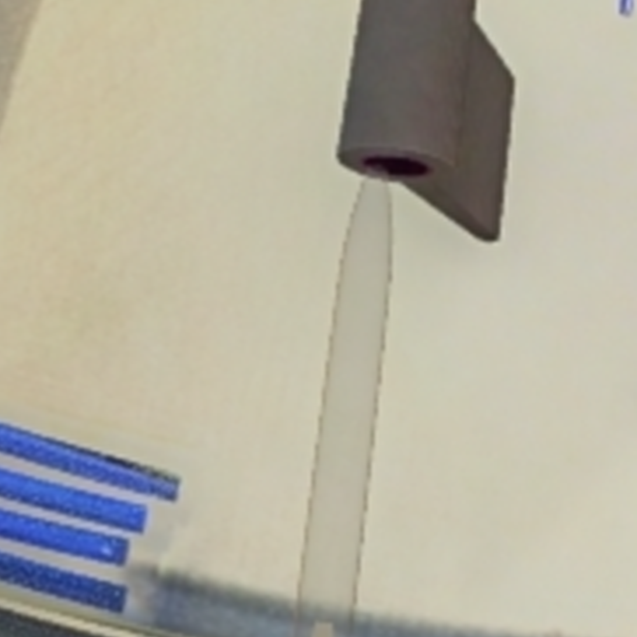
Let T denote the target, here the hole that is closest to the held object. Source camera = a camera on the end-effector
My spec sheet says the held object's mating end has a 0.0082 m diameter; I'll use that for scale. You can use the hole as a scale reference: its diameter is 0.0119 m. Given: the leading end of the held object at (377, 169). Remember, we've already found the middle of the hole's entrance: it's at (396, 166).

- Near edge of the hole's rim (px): (398, 157)
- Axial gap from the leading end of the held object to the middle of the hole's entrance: 2.5 mm
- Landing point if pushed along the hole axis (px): (379, 156)
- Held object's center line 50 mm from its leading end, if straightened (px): (336, 452)
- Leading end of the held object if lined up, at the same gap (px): (394, 179)
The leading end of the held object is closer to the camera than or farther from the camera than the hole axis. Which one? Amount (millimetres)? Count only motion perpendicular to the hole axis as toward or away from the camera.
Unclear from this view: somewhere between 9.0 mm closer and 1.0 mm farther. I'd look again from closer, or from another side.
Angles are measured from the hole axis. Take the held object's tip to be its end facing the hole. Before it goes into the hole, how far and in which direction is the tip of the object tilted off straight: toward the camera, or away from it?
11° away from the camera
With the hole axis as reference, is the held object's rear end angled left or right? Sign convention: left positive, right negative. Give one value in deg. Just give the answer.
-1
